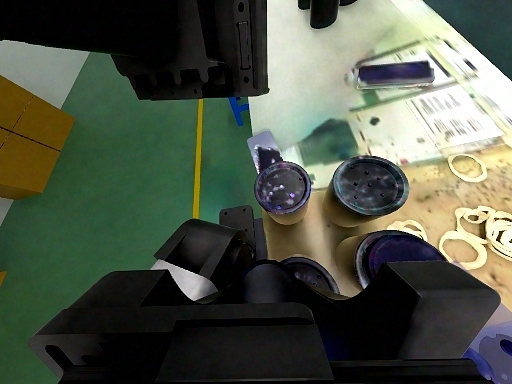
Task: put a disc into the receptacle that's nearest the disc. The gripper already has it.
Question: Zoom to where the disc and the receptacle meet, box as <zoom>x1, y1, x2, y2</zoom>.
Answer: <zoom>190, 160, 400, 370</zoom>
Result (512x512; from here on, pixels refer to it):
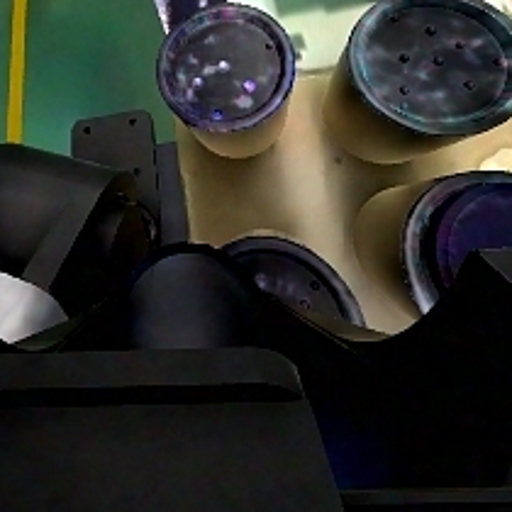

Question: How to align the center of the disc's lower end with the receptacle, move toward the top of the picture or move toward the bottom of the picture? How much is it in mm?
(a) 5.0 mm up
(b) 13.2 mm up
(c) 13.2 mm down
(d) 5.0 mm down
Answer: d

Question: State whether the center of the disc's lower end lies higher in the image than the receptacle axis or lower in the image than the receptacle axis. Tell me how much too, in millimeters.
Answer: higher, 5.0 mm

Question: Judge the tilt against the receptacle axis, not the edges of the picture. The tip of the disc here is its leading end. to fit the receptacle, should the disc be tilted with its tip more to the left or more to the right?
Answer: right

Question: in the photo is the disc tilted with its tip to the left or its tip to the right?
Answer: left
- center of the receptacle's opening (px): (271, 334)
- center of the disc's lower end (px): (189, 320)
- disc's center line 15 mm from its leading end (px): (191, 330)
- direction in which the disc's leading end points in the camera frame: [0.04, 0.37, 0.93]
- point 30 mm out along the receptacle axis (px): (272, 360)

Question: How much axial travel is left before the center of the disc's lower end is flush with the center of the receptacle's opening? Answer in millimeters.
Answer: Unclear from nearly end-on: probably 1 to 21 mm. A look from the side would settle it.
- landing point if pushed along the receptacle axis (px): (194, 314)
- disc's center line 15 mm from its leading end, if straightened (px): (182, 331)
